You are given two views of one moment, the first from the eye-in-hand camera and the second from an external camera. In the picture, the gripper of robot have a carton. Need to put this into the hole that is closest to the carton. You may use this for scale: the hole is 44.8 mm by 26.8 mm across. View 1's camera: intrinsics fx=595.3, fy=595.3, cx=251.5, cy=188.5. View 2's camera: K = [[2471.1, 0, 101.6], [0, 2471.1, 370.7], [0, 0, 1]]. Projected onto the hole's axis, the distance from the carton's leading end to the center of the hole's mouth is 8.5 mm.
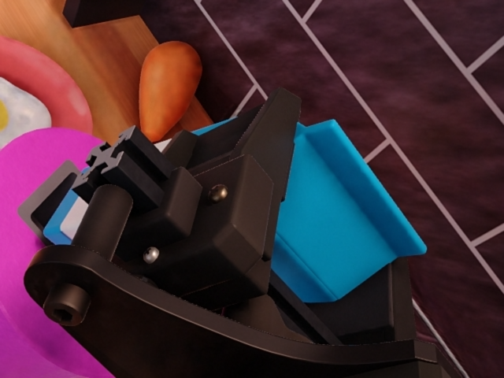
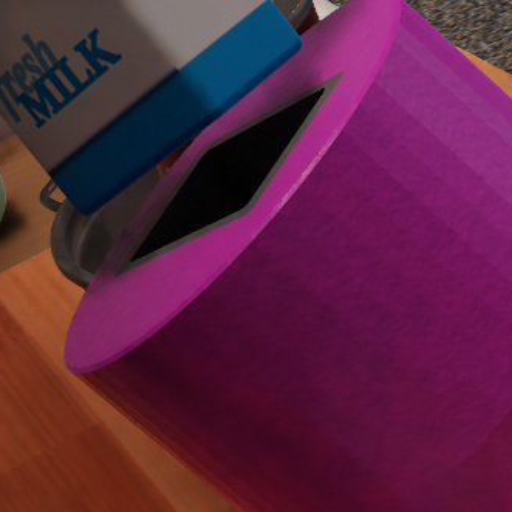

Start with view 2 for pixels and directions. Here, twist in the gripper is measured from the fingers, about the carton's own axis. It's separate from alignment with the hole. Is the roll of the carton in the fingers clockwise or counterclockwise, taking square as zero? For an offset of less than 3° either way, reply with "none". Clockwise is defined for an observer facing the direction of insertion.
none
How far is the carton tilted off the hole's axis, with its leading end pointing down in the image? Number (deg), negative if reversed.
10
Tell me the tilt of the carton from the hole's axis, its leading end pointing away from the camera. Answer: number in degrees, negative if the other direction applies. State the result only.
-10
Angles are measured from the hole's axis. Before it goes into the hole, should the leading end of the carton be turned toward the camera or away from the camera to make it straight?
away
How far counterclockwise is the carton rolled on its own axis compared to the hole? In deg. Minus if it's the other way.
13
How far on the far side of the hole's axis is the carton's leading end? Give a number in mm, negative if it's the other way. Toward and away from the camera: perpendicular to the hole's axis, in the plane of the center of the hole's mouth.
2
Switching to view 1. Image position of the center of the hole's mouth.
(97, 245)
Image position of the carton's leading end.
(113, 242)
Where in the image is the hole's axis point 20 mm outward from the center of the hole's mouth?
(142, 224)
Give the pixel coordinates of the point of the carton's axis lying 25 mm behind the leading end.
(167, 232)
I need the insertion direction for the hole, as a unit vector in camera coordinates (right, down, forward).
[-0.80, 0.36, 0.47]
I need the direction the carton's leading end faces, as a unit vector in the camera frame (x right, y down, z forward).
[-0.76, 0.17, 0.63]
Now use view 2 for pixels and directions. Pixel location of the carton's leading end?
(193, 135)
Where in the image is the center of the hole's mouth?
(224, 177)
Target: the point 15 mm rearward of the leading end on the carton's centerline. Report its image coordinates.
(137, 65)
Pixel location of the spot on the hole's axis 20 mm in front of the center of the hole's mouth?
(135, 100)
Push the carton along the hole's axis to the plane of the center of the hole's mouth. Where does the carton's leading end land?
(230, 167)
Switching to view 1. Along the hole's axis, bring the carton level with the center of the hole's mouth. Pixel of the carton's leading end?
(95, 251)
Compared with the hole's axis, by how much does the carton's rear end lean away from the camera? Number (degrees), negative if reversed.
-12
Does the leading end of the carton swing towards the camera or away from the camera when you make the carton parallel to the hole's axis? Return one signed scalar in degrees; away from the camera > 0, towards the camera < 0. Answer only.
-12
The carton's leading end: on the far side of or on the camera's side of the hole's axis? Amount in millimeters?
2 mm to the camera's side
